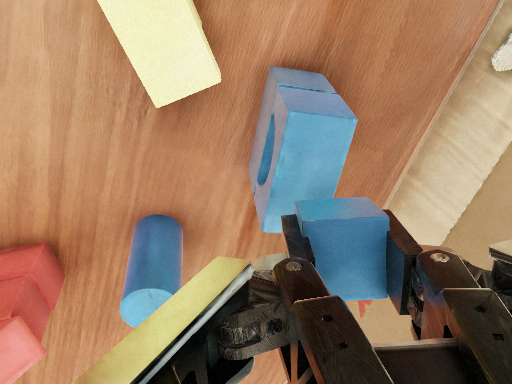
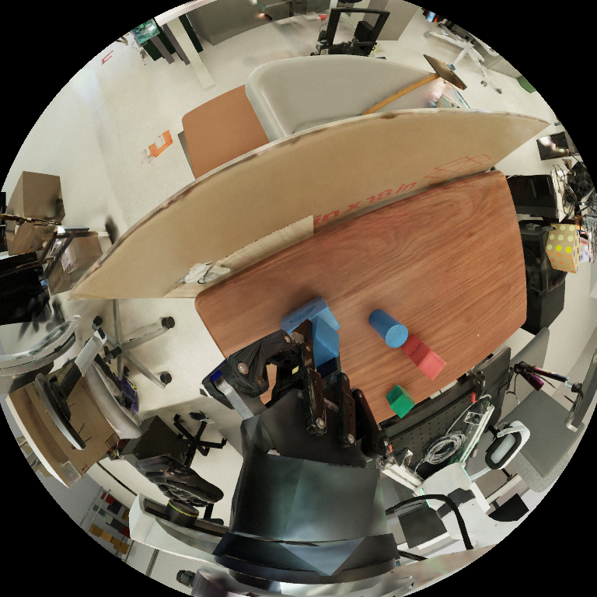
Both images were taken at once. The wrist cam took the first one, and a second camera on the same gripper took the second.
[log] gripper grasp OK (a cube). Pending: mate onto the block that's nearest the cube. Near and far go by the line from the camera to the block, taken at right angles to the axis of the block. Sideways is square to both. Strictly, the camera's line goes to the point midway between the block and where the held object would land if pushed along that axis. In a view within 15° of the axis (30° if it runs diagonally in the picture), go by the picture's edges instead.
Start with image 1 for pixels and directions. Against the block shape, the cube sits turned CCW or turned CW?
CCW
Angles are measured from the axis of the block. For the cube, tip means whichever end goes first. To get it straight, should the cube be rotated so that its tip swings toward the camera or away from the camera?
Toward the camera
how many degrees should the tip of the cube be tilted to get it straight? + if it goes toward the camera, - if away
+21°
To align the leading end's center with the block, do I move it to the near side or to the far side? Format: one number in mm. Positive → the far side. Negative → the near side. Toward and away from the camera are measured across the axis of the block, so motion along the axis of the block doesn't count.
-11.2
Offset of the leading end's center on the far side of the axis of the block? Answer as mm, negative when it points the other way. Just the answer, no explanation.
+11.2
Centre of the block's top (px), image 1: [306, 179]
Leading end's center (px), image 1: [330, 234]
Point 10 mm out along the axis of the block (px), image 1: [311, 192]
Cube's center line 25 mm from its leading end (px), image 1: [344, 256]
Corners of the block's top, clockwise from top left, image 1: [289, 110], [359, 119], [321, 237], [260, 233]
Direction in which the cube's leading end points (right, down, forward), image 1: [-0.02, -0.22, 0.98]
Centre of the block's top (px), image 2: [310, 332]
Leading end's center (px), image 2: [317, 332]
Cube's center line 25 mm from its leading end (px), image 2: [314, 351]
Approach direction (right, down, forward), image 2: [-0.03, -0.24, 0.97]
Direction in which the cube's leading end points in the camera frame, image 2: [0.16, -0.52, 0.84]
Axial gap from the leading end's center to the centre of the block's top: 25.7 mm
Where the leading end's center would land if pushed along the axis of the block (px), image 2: [314, 322]
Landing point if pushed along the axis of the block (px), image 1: [315, 198]
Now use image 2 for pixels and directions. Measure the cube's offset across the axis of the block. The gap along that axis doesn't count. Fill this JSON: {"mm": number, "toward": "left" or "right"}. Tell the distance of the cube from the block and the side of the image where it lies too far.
{"mm": 6.4, "toward": "right"}
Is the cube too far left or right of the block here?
right
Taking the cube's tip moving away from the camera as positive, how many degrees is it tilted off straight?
-15°
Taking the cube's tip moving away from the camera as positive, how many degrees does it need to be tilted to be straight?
15°
